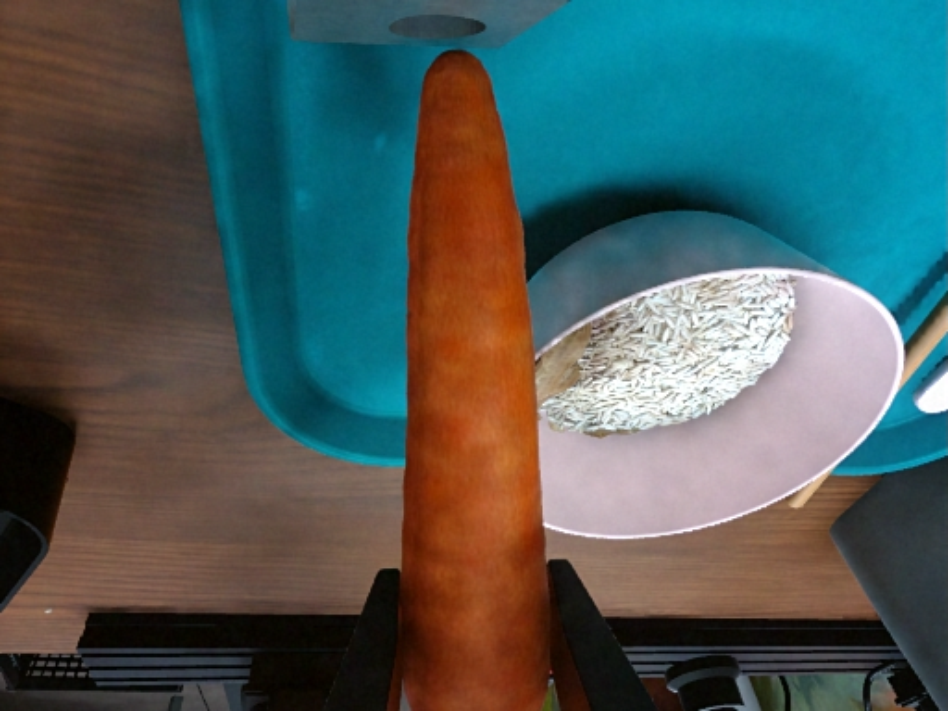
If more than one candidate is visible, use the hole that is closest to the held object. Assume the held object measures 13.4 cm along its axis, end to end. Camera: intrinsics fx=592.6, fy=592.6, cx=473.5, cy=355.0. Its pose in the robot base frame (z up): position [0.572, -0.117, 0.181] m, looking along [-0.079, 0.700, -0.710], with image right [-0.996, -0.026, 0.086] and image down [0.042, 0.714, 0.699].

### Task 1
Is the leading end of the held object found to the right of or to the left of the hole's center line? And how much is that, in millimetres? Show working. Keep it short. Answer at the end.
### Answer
Leading end at [456, 47], hole at [437, 27]
Gap along the axis ≈ 1.6 mm
Pushed straight in, it lands at [455, 35]
Its miss has a component of 17.7 px to the right
Scale that way ≈ 6.96 px/mm
Offset = 17.7 / 6.96 = 2.5 mm
Answer: Right, 2.5 mm
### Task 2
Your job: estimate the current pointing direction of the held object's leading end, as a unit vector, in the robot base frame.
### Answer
[0.01, -0.87, -0.49]
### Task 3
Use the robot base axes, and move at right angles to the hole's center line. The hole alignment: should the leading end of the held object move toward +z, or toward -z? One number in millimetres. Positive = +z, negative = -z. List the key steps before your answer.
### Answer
Move to the right ≈ -2.5 mm, along [-1.00, -0.04, 0.04]
Move away from the viewer ≈ -4.7 mm, along [-0.05, 0.48, -0.88]
z: -2.5 × 0.04 + -4.7 × -0.88 = 4.0 mm
Answer: 4.0
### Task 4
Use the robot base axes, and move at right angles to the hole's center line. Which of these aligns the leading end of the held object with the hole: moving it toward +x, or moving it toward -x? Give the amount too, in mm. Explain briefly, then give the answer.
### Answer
Move to the right ≈ -2.5 mm, along [-1.00, -0.04, 0.04]
Move away from the viewer ≈ -4.7 mm, along [-0.05, 0.48, -0.88]
x: -2.5 × -1.0 + -4.7 × -0.05 = 2.7 mm
Answer: +x, 2.7 mm
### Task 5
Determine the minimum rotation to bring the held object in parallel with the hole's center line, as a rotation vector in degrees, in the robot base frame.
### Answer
[0, 0, 0]
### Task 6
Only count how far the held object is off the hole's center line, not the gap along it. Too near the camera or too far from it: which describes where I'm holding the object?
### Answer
Too far from it.
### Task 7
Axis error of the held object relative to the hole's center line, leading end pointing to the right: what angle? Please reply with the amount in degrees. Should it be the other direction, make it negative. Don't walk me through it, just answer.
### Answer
0
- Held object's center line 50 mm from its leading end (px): [465, 369]
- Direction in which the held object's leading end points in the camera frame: [-0.03, -0.96, -0.27]
